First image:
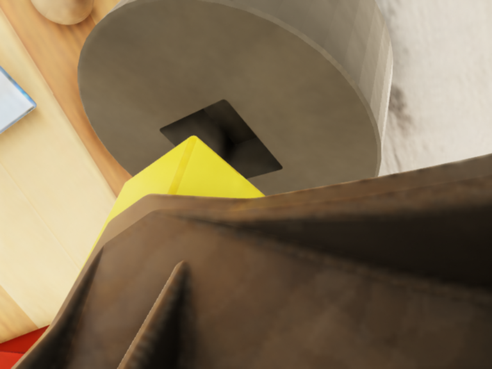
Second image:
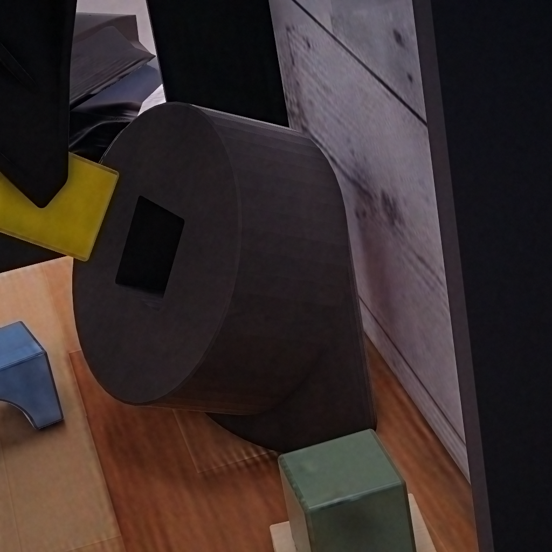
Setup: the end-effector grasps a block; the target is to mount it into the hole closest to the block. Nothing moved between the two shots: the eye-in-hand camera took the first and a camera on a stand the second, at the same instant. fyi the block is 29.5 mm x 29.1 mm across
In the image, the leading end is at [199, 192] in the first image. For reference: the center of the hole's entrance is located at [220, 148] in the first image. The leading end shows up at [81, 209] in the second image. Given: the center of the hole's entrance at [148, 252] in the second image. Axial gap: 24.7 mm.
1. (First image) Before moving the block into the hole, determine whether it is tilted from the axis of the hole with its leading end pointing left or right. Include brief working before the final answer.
Leading end at [199, 192]
10 mm back along its center line: [189, 222]
If it were straight, that would be at [184, 223]
The difference has a component of 3.9 px right
At about 4.06 px/mm, that's 3.9 / 4.06 = 1.0 mm
Its tail end leans asin(1.0 / 10) = 6° that way, so its leading end points left
Answer: left

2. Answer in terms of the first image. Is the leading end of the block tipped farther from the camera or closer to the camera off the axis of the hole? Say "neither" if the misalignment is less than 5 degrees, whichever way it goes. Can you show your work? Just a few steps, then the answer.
If it were straight, the block would be seen about 58° from end-on
It's seen about 51° from end-on
Its tail end leans 58 - 51 = 7° closer to the camera, so its leading end points farther from the camera
Answer: farther

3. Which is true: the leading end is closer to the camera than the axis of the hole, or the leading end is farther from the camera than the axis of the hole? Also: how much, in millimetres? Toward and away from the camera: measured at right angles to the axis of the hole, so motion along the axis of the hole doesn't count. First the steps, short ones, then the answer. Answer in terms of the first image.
The first image: leading end at [199, 192], hole at [220, 148]
The second image: leading end at [81, 209], hole at [148, 252]
Let g be the gap along the axis, d the offset away from the first image's camera, and s the offset to the right in the first image
s ≈ 0.0 mm
In the first image it looks 12.7 mm out along the axis: 0.78 g + 0.63 d = 12.7
In the second image it looks -9.9 mm across the axis (down is positive): 0.94 d - 0.34 s = -9.9
Solving: g = 24.8 mm, d = -10.5 mm
Answer: closer, 10.5 mm

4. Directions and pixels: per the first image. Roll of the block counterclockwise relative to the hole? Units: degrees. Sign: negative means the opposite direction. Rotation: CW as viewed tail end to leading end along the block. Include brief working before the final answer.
Across its leading end, its midline runs from [156, 158] to [237, 221]
Matched to the hole, that would run from [160, 156] to [233, 223]
So it's rolled about 6° counterclockwise
Answer: 6
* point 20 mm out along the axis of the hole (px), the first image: [197, 196]
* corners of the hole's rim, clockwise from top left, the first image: [158, 129], [225, 98], [284, 168], [216, 186]
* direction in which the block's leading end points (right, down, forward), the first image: [0.16, -0.73, 0.67]
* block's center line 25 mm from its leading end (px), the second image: [15, 184]
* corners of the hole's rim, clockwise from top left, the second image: [139, 194], [185, 220], [158, 312], [114, 282]
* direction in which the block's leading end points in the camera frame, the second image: [0.72, 0.27, 0.63]
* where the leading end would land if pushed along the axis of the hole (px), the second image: [147, 221]
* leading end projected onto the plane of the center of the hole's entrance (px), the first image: [229, 129]

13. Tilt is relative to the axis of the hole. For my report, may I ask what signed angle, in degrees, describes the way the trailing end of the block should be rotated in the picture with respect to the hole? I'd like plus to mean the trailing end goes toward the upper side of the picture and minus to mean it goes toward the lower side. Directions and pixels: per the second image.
-9°

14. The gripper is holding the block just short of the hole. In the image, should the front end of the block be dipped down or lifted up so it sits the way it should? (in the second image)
up
